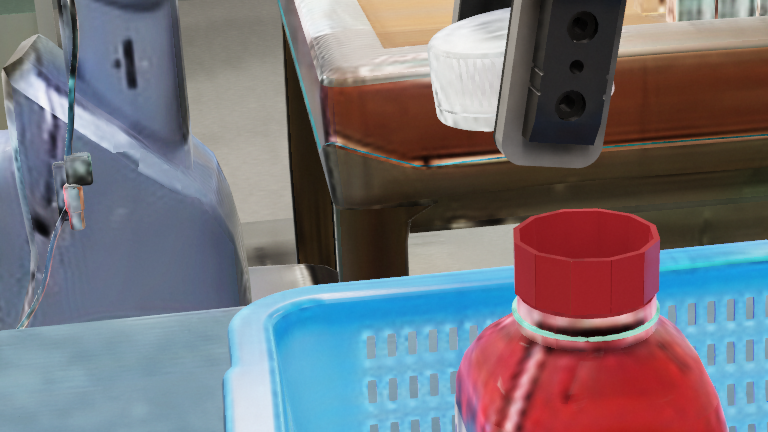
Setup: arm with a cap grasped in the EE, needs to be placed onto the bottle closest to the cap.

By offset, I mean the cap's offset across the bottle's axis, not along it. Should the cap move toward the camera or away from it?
away
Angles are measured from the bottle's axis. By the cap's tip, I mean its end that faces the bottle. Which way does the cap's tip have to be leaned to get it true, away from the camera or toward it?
Toward
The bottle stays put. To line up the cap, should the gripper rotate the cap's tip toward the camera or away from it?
Rotate the tip 2° toward the camera.
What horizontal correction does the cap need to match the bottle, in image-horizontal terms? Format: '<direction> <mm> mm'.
right 13.6 mm
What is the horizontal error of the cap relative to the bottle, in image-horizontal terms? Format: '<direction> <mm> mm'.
left 13.6 mm
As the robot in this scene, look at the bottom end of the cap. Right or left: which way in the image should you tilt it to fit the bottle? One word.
left
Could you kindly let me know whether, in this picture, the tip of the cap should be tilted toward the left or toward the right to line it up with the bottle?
The tip should be tilted toward the left.
